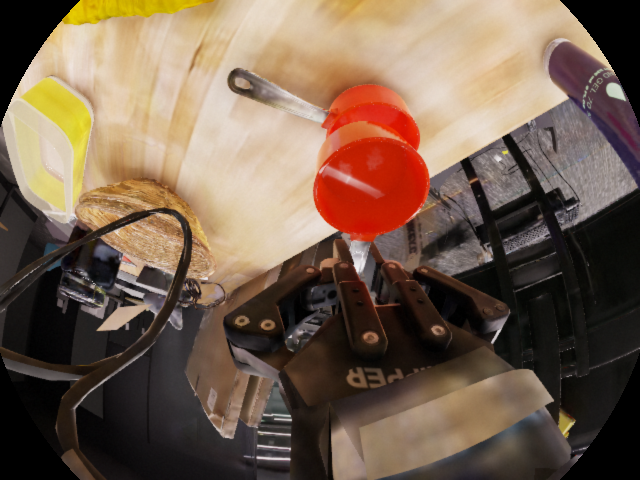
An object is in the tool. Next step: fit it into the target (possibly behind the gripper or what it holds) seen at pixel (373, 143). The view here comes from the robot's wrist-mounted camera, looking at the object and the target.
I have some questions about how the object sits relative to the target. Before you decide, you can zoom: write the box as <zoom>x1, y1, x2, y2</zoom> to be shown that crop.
<zoom>240, 0, 490, 250</zoom>
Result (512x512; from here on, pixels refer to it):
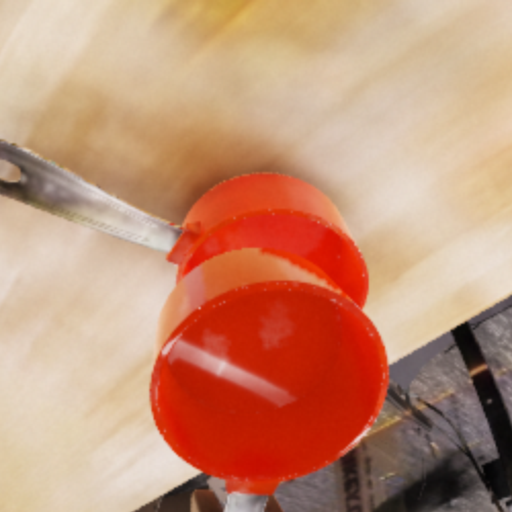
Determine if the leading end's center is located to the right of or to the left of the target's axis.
left
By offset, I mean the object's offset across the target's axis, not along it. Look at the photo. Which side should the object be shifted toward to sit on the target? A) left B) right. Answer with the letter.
B
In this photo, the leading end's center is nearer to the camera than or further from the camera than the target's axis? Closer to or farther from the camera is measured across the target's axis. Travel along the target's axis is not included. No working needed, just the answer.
nearer
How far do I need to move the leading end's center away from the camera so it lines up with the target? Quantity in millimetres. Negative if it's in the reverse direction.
+11.5
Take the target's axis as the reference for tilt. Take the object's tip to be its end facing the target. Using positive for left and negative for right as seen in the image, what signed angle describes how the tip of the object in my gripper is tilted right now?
7°
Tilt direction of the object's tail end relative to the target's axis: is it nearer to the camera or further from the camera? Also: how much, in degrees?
nearer, 15 degrees
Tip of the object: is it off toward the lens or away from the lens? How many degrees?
Away from the lens, 15°
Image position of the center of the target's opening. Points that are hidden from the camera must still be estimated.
(273, 294)
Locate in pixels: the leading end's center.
(253, 338)
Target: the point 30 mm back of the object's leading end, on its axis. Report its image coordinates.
(273, 392)
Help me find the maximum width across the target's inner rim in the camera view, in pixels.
183 px
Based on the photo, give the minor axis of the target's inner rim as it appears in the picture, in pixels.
142 px
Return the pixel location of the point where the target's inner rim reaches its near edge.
(261, 214)
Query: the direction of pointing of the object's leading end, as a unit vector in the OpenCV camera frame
[-0.02, -0.71, 0.70]
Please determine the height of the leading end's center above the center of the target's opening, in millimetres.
34.6 mm
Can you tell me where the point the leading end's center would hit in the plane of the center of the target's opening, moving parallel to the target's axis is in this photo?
(245, 272)
